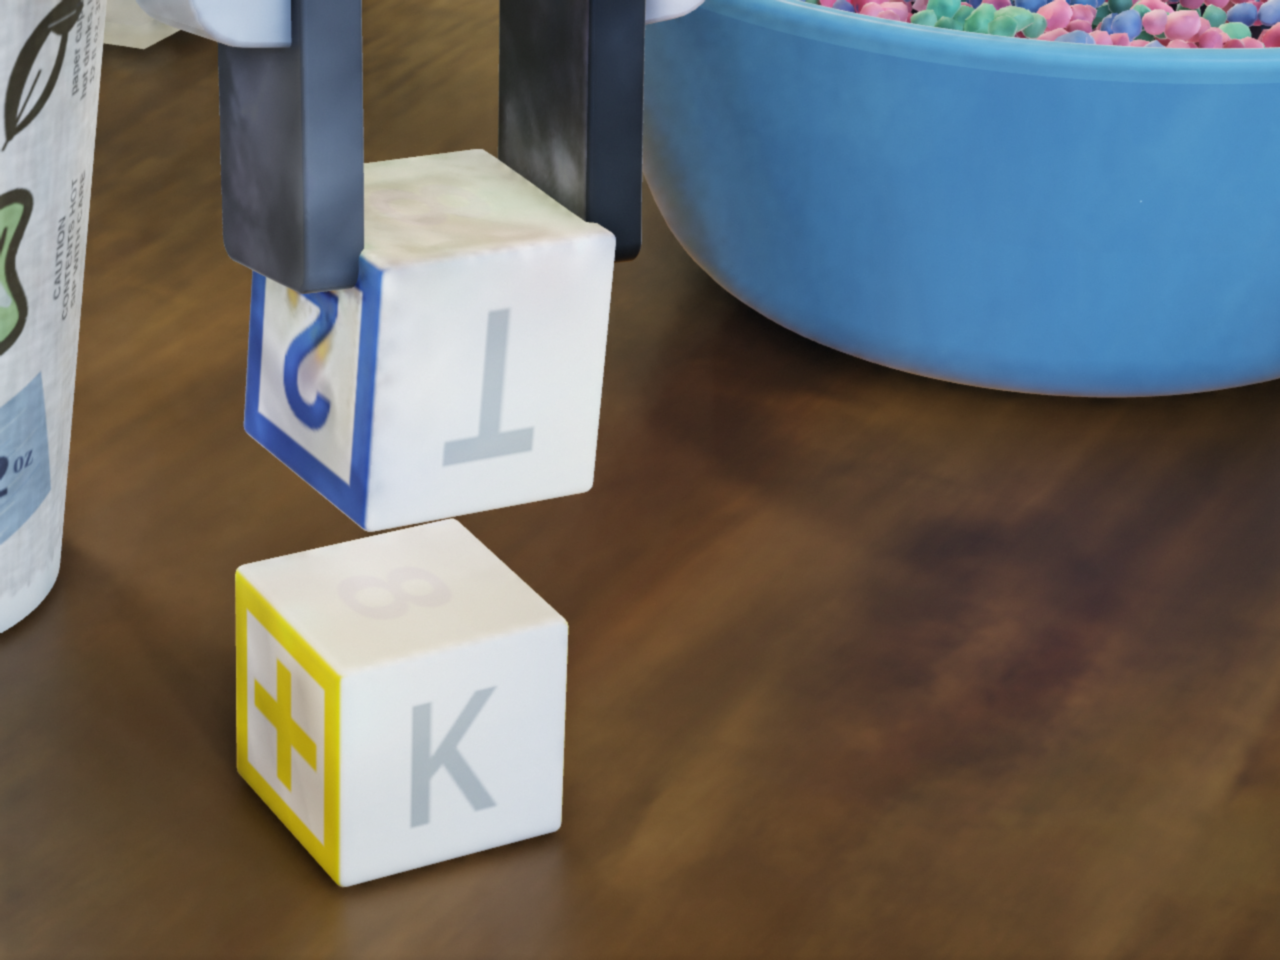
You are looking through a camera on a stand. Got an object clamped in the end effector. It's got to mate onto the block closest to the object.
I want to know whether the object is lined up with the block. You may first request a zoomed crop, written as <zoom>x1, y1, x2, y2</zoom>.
<zoom>0, 180, 680, 860</zoom>
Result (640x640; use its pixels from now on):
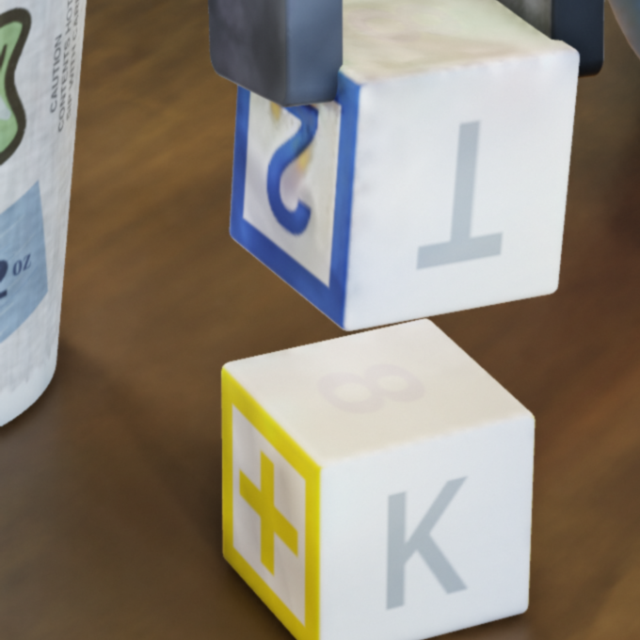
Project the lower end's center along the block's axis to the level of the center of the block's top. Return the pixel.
(390, 395)
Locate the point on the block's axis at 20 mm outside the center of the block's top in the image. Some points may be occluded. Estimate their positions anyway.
(378, 241)
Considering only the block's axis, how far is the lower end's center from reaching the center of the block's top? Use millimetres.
17.7 mm
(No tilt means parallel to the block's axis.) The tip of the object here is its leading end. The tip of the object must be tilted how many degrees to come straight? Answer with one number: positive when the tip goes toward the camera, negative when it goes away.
-2.6°
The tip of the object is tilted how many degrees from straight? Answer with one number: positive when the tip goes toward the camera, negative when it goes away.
+2.6°
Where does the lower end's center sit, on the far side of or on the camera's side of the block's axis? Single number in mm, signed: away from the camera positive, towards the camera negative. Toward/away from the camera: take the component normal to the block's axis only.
-2.1
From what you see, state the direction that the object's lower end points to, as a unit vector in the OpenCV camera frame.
[-0.09, 0.91, 0.41]
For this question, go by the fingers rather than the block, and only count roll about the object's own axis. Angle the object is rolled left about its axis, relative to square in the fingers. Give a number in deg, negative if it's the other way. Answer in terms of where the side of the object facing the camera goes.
-3.1
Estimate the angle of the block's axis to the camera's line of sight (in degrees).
61.4
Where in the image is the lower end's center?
(392, 266)
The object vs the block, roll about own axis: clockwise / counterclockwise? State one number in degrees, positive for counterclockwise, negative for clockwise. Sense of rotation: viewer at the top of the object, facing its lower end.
3.3
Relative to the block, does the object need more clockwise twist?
Yes.
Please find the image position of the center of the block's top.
(376, 387)
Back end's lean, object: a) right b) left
a
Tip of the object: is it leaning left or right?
Left.
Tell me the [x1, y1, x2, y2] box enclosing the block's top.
[217, 313, 539, 467]
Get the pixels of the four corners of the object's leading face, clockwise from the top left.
(223, 238), (436, 202), (562, 295), (344, 336)
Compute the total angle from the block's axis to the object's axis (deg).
4.1
